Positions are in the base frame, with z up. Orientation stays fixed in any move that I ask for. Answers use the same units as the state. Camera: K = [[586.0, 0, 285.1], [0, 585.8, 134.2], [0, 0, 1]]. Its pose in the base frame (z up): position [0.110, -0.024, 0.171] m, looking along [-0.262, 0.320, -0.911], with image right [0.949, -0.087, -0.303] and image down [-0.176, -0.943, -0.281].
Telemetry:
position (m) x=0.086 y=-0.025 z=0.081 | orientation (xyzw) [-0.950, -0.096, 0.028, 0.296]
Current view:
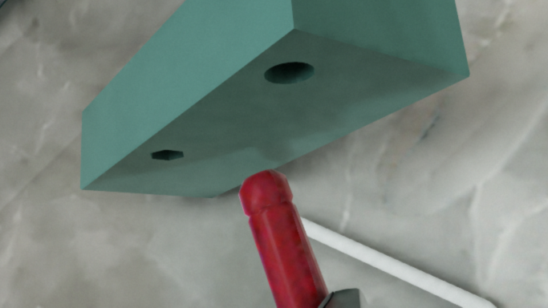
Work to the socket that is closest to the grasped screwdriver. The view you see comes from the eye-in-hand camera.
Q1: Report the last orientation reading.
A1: [-0.950, -0.096, 0.028, 0.296]
